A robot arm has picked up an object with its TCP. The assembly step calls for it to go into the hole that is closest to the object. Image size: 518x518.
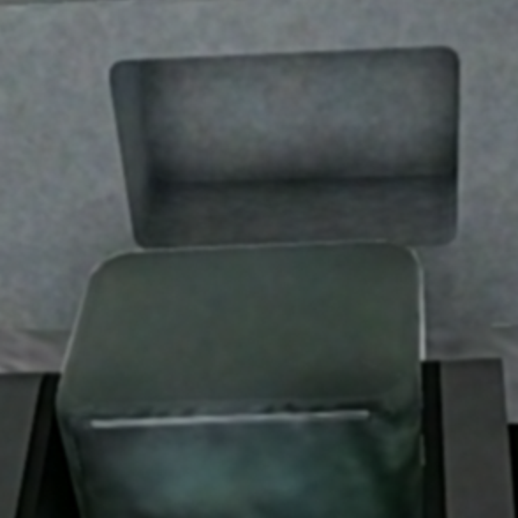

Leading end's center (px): [262, 318]
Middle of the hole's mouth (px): [286, 155]
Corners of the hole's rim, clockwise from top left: [105, 60], [460, 44], [457, 245], [135, 251]
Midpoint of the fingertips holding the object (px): [247, 484]
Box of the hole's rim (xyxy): [105, 44, 460, 251]
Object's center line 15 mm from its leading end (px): [248, 417]
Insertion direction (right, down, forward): [0.15, -0.68, 0.72]
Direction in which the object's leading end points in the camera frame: [0.14, -0.67, 0.73]
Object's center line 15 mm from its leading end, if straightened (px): [246, 418]
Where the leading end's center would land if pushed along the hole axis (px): [286, 173]
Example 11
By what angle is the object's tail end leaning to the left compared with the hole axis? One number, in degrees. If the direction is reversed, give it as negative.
-1
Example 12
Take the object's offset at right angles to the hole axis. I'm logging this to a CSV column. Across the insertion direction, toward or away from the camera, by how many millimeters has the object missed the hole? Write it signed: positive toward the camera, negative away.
-2.2
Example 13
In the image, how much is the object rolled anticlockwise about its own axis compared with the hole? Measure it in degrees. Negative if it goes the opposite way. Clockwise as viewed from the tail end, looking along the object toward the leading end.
1
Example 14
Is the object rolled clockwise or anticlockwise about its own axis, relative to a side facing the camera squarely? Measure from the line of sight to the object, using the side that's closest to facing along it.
Anticlockwise
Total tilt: 1°
